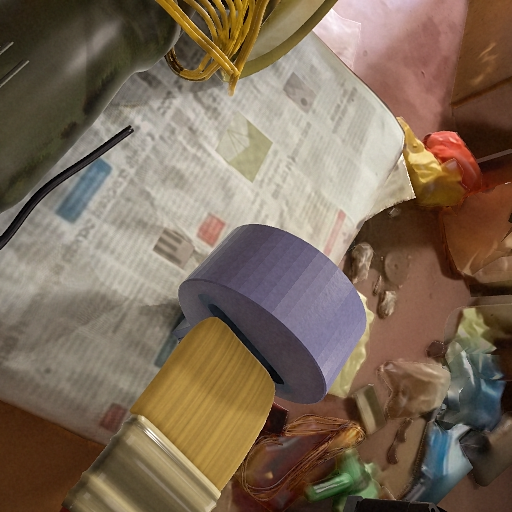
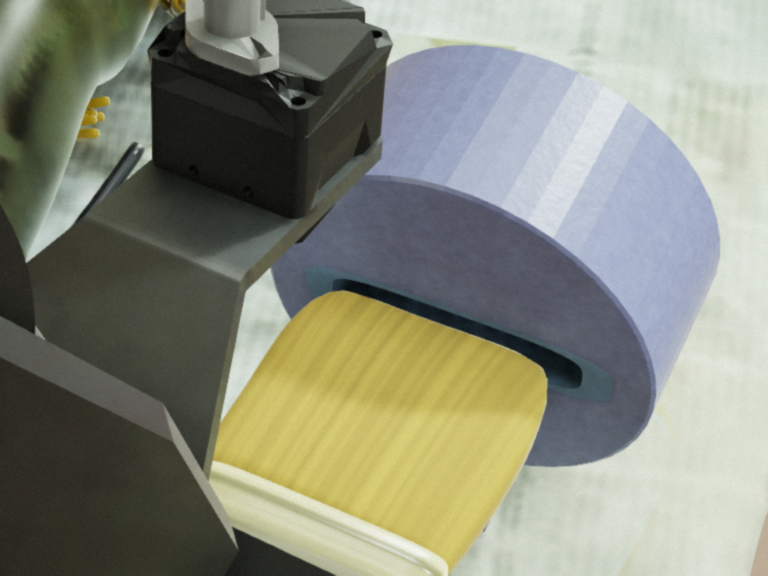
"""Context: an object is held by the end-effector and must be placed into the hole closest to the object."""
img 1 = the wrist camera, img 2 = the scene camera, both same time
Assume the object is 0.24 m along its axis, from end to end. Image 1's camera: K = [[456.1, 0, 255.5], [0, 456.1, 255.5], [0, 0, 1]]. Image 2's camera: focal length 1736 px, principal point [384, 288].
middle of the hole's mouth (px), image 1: [246, 345]
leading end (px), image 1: [247, 348]
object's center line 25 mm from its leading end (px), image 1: [220, 388]
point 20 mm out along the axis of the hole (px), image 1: [223, 375]
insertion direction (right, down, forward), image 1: [0.57, -0.65, 0.50]
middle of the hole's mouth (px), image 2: [454, 332]
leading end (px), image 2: [444, 327]
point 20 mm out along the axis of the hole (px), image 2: [416, 400]
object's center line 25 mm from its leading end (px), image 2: [394, 402]
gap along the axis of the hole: 3.2 mm
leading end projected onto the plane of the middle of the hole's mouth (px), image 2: [450, 316]
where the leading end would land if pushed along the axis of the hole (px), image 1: [251, 344]
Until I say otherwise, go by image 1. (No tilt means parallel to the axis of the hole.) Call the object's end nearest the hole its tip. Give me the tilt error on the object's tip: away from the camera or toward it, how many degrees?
Away from the camera, 7°
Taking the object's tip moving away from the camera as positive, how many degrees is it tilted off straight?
7°
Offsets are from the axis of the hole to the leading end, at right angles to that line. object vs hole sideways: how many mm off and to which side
1.4 mm, right
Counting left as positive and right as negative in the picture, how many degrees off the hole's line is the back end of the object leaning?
-2°
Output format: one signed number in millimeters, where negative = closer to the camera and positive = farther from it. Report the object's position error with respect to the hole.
-5.2
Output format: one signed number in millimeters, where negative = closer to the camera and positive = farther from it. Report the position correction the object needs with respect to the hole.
5.2
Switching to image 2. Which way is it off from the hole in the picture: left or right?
Left
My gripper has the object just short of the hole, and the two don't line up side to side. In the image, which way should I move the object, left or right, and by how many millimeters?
Right, 2.6 mm
